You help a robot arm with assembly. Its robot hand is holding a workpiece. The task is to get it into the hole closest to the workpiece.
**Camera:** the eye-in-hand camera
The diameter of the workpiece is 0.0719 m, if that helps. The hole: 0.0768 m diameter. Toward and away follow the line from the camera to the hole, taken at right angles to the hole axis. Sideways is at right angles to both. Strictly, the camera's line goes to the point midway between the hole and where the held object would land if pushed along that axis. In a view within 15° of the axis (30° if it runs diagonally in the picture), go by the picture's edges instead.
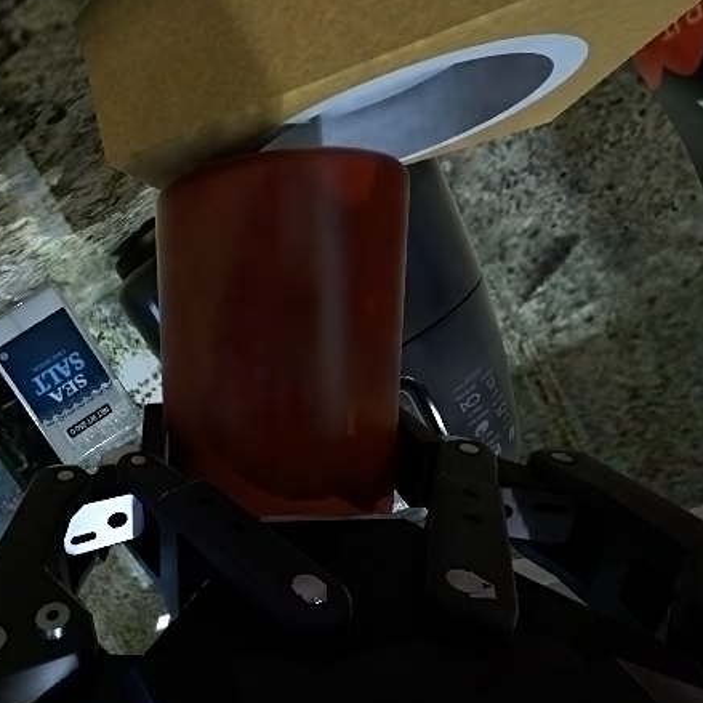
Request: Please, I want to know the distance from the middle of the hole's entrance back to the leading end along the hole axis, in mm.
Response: 5.7 mm

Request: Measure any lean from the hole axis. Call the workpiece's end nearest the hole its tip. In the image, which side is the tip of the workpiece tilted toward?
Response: Right

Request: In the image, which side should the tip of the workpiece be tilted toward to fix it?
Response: Left

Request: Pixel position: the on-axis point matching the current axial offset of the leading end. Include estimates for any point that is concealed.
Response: [379, 157]

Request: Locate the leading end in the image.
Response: [273, 184]

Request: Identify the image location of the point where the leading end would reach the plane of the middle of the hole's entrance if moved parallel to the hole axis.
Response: [270, 164]

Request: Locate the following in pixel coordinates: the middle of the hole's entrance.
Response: [376, 137]
